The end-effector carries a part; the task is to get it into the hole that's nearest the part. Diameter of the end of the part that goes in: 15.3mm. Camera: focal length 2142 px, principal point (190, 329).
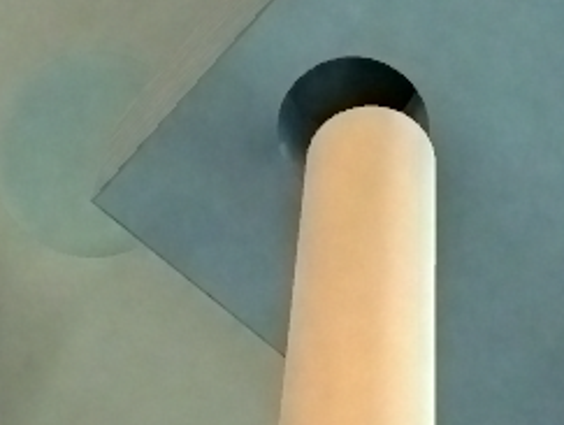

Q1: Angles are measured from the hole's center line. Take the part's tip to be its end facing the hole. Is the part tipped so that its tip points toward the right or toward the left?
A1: Its tip points toward the right.
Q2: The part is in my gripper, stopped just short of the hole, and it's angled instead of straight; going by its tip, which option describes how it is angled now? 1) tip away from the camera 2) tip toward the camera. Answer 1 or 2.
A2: 2
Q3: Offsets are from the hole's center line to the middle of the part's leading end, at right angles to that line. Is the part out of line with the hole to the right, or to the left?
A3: right
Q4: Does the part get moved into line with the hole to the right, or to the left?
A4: left
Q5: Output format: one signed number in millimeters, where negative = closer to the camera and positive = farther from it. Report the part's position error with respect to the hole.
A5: 1.5
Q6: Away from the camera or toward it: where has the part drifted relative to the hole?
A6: Away from it
